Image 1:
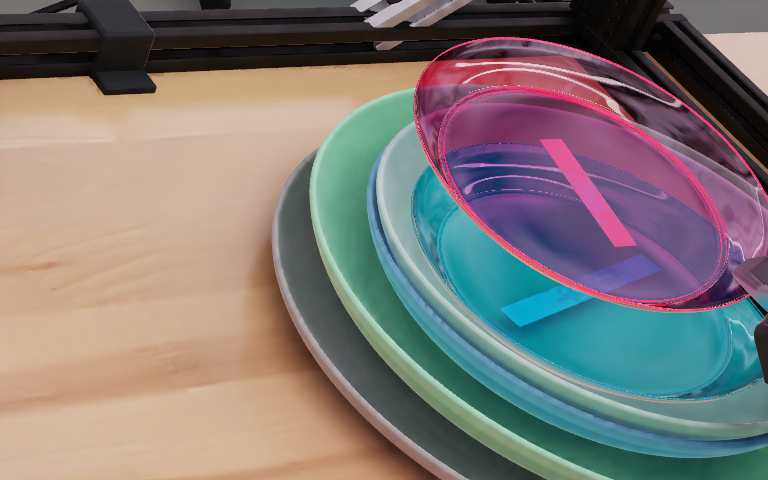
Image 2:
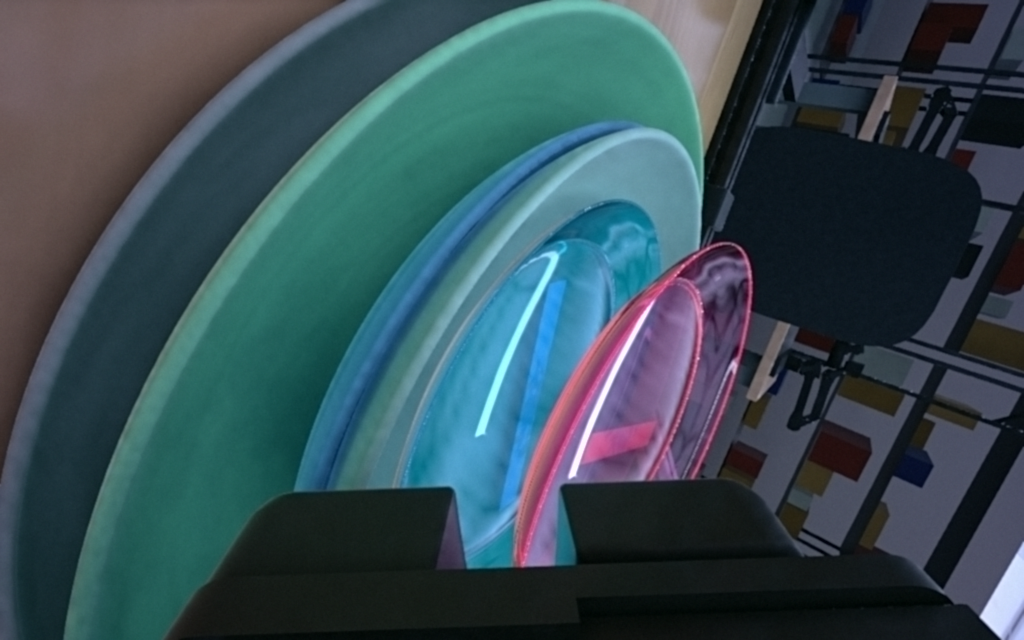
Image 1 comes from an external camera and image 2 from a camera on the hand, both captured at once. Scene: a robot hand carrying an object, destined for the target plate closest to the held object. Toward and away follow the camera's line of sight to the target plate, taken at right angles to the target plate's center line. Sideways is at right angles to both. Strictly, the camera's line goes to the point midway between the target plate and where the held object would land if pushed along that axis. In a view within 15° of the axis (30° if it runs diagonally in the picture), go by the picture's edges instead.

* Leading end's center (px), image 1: [583, 192]
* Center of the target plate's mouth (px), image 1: [615, 253]
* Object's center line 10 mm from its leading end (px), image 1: [594, 174]
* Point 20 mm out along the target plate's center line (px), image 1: [636, 213]
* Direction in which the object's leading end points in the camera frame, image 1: [-0.37, 0.71, 0.60]
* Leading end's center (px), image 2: [622, 435]
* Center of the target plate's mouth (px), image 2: [574, 437]
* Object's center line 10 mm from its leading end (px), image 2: [646, 448]
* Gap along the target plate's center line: 8 mm
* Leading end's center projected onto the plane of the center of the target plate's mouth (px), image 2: [605, 426]
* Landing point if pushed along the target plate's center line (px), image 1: [576, 207]
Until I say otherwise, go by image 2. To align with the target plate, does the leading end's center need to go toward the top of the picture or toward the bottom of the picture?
Down
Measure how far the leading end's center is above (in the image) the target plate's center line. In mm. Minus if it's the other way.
9
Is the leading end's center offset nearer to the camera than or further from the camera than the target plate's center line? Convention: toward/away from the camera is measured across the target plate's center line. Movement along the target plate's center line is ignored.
Further
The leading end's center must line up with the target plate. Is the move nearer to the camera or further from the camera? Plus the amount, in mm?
Nearer, 27 mm
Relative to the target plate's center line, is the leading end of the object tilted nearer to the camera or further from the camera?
Further
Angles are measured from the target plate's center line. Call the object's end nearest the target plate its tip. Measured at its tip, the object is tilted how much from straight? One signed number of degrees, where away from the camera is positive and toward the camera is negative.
+4.7°
